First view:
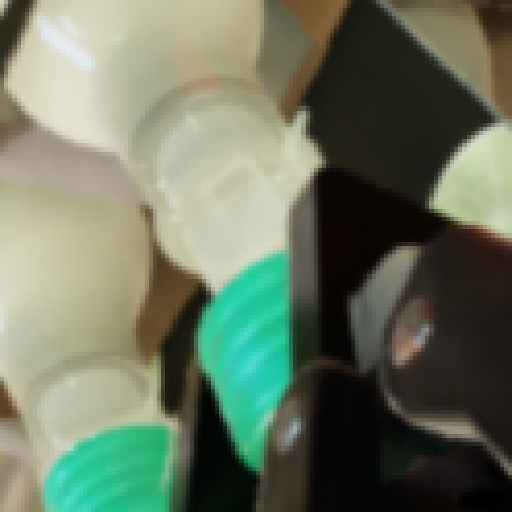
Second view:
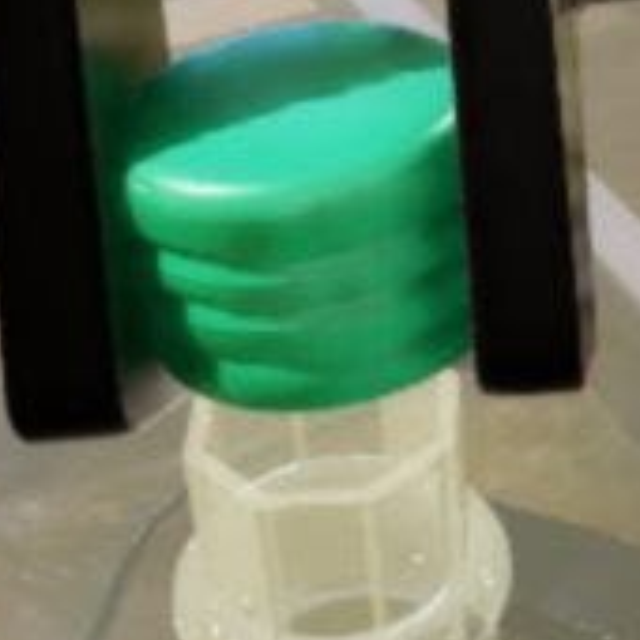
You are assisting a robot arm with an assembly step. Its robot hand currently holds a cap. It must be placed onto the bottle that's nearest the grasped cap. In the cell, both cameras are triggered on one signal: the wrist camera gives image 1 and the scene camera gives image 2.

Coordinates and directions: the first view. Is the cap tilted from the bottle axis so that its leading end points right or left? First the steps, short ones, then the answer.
Leading end at (296,310)
10 mm back along its center line: (326,373)
If it were straight, that would be at (333,368)
The difference has a component of 9.0 px left
At about 8.66 px/mm, that's 9.0 / 8.66 = 1.0 mm
Its back end leans asin(1.0 / 10) = 6° that way, so its leading end points right
So: Right
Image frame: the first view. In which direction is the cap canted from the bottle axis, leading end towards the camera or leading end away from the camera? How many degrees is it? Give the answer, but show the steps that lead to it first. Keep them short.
If it were straight, the cap would be seen about 53° from end-on
It's seen about 55° from end-on
Its back end leans 55 - 53 = 2° away from the camera, so its leading end points towards the camera
So: Towards, 2 degrees
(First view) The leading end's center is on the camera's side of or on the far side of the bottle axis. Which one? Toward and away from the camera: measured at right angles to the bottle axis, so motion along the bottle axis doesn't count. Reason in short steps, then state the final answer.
The first view: leading end at (296,310), bottle at (293,282)
The second view: leading end at (337,309), bottle at (324,414)
Let g be the gap along the axis, d the offset away from the first view's camera, and s the offset to the right in the first view
s ≈ -1.5 mm
In the first view it looks 3.1 mm out along the axis: 0.78 g + 0.62 d = 3.1
In the second view it looks 7.3 mm out along the axis: 0.77 g - 0.39 d - 0.51 s = 7.3
Solving: g = 6.7 mm, d = -3.5 mm
So: Camera's side
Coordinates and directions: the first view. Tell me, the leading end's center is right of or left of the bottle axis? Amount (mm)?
Left, 1.5 mm
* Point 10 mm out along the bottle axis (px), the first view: (328,336)
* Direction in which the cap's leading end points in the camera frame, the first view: [-0.37, -0.58, 0.73]
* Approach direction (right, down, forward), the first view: [-0.45, -0.51, 0.73]
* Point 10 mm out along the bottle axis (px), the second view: (311,304)
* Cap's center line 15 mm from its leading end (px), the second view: (298,129)
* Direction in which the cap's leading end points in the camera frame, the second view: [0.06, 0.85, 0.52]
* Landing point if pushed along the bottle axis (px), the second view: (345,382)
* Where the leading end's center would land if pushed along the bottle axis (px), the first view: (273,274)
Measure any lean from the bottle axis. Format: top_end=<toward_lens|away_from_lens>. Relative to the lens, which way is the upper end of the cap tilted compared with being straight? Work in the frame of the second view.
top_end=away_from_lens
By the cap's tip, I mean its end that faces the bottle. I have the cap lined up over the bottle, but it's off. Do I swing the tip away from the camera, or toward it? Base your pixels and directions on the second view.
Away from the camera.
